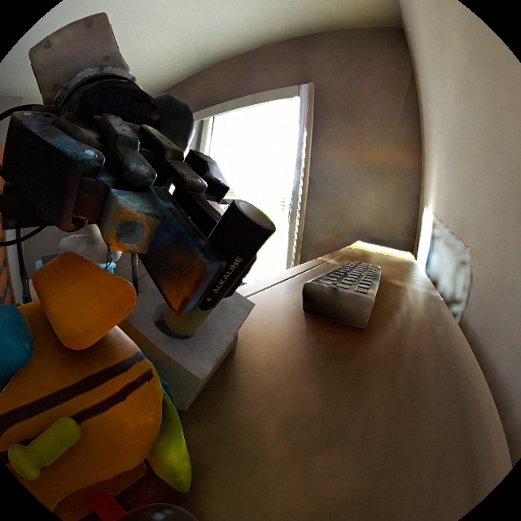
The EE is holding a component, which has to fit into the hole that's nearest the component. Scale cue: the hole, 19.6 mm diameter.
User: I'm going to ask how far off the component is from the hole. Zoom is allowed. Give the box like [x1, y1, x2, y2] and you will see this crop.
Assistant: [110, 190, 310, 390]
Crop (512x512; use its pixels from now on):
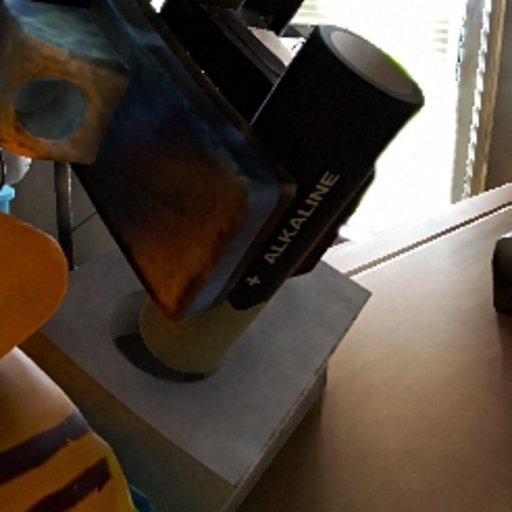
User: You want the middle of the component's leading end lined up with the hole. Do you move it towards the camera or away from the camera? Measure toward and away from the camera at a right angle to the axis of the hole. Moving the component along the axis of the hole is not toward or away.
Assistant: away
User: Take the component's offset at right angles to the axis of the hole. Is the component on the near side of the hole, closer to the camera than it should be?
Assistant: Yes
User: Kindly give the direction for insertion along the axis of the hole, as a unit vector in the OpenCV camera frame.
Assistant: [-0.47, 0.81, 0.35]
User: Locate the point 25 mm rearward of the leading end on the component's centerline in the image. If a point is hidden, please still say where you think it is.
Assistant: [254, 226]
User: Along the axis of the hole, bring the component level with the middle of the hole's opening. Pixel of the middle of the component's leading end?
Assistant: [175, 349]
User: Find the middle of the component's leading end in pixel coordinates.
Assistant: [179, 337]
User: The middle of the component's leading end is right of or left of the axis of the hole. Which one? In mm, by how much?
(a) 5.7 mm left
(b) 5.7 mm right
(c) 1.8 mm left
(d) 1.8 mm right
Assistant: d
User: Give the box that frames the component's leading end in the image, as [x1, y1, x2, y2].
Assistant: [136, 299, 222, 378]
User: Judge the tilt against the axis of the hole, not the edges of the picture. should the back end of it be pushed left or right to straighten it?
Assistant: left
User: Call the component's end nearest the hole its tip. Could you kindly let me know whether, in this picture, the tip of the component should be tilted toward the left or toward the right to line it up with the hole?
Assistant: The tip should be tilted toward the right.
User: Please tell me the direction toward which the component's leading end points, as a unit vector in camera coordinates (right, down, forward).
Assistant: [-0.58, 0.70, 0.42]
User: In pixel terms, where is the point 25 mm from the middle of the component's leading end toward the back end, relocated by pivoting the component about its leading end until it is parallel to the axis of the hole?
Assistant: [238, 204]
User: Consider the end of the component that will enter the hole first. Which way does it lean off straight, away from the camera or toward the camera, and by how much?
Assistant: Away from the camera, 6°
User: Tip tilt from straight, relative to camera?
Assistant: 6° away from the camera.
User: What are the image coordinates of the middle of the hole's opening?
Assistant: [169, 333]
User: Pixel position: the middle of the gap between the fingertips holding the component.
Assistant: [286, 247]
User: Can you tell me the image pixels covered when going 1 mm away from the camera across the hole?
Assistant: 4.3
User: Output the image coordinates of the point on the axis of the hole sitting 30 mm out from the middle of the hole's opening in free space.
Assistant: [236, 174]
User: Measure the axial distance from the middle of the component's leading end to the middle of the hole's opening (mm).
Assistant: 2.8
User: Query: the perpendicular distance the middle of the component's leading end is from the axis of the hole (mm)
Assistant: 3.4
